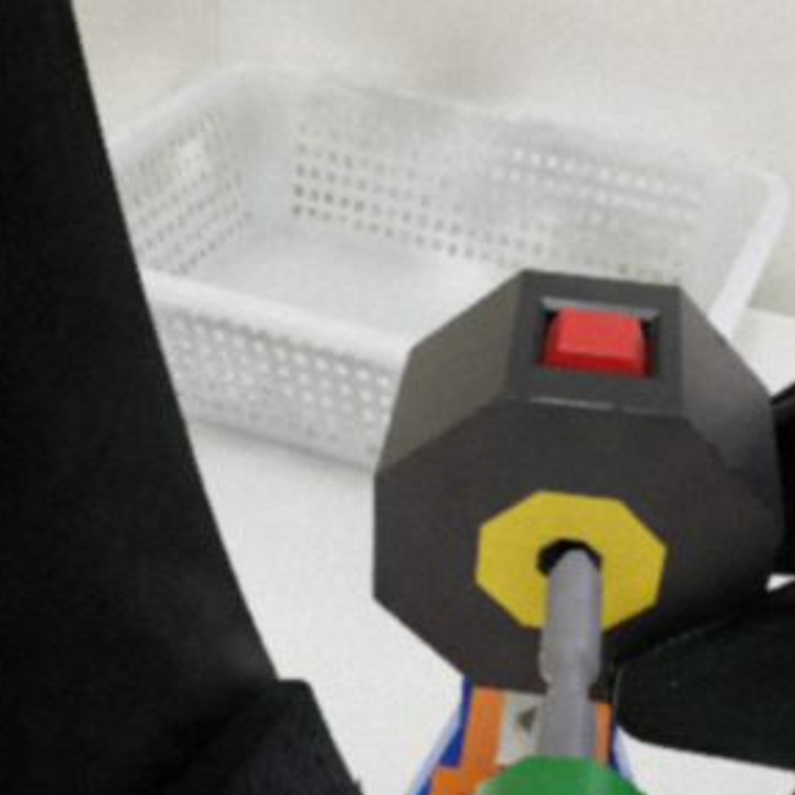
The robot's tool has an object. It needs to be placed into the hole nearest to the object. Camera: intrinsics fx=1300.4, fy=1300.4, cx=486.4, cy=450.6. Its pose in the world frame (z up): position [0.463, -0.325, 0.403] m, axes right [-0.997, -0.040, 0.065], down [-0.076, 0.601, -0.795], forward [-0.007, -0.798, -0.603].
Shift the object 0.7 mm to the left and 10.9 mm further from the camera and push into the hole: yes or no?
Yes. It's already straight, so go ahead.

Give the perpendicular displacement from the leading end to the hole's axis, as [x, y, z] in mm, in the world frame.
[0.1, -0.2, -11.0]

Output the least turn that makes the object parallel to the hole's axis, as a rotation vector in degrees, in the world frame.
[0, 0, 0]

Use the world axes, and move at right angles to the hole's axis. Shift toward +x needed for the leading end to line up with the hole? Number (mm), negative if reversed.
0.1

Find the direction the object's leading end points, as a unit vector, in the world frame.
[-0.05, -1.00, 0.01]

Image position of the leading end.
(576, 558)

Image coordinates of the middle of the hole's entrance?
(569, 564)

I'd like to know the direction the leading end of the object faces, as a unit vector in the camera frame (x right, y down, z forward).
[0.09, -0.61, 0.79]

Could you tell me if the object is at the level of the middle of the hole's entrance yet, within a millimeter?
no

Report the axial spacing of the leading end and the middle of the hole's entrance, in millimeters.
10.7

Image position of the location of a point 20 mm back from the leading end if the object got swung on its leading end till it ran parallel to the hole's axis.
(566, 697)

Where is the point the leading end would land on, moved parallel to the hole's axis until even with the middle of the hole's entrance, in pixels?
(580, 495)
